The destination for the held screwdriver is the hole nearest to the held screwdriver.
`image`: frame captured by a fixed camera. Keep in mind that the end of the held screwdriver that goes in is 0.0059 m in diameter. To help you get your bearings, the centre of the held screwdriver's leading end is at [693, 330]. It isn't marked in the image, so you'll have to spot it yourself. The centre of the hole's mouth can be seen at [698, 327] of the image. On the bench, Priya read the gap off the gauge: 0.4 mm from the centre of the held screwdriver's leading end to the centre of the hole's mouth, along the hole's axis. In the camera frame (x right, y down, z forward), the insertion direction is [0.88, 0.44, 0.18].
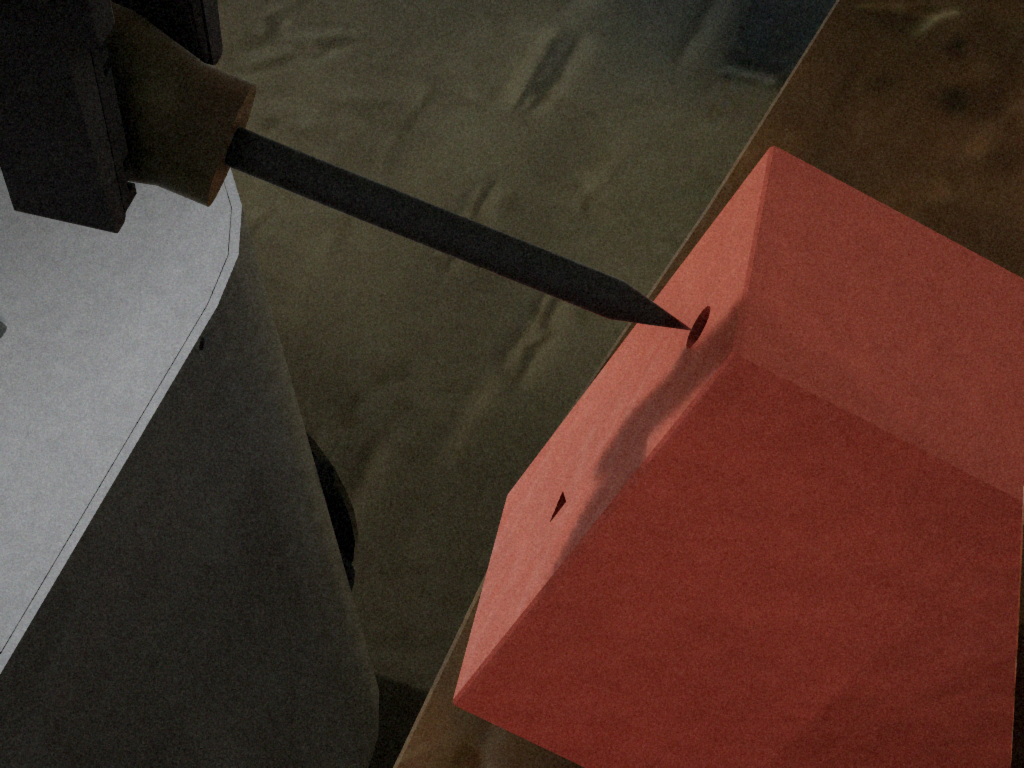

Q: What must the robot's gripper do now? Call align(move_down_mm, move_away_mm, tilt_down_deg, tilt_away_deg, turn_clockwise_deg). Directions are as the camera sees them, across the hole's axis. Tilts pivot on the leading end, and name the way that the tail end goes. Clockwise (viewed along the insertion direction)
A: align(-0.8, 0.2, -6, -8, 0)

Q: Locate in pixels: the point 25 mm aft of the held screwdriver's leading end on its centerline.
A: [532, 267]

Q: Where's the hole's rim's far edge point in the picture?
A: [693, 324]

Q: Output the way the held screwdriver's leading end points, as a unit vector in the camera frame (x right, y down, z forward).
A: [0.93, 0.37, 0.03]

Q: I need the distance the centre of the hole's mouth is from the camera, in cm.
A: 38.1 cm

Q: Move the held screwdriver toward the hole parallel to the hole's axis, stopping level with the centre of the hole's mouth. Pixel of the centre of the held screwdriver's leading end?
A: [696, 332]
